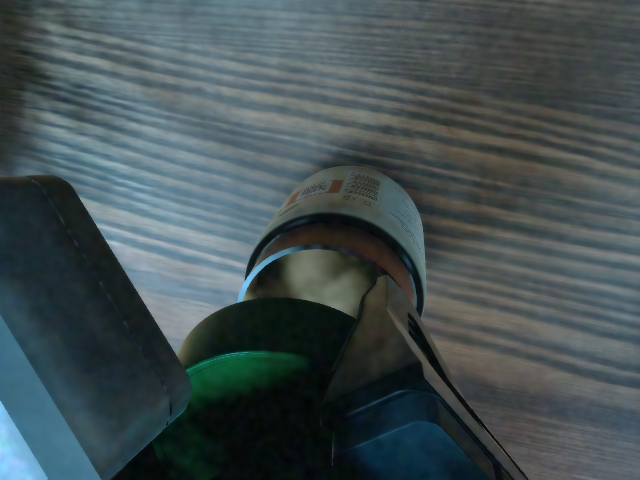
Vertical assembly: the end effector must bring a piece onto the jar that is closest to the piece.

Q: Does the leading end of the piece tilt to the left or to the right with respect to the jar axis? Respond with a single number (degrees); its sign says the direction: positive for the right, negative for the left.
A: -5
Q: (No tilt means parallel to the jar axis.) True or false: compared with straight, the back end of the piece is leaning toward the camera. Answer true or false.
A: false
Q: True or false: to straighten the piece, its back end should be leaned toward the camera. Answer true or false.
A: true
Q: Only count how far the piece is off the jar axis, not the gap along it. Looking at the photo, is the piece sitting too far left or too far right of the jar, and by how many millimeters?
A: Too far left, 3.4 mm
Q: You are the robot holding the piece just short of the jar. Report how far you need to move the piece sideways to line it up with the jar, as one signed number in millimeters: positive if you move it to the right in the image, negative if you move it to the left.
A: +3.4 mm
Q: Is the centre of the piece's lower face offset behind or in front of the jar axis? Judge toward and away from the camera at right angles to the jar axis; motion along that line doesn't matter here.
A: Behind
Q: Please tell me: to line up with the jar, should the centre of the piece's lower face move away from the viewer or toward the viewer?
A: Toward
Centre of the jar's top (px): [322, 327]
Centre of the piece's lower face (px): [289, 394]
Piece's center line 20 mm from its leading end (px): [277, 451]
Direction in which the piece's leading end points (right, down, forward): [0.11, -0.48, 0.87]
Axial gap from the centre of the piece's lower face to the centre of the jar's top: 28.1 mm
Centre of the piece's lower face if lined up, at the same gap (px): [306, 380]
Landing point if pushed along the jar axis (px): [308, 339]
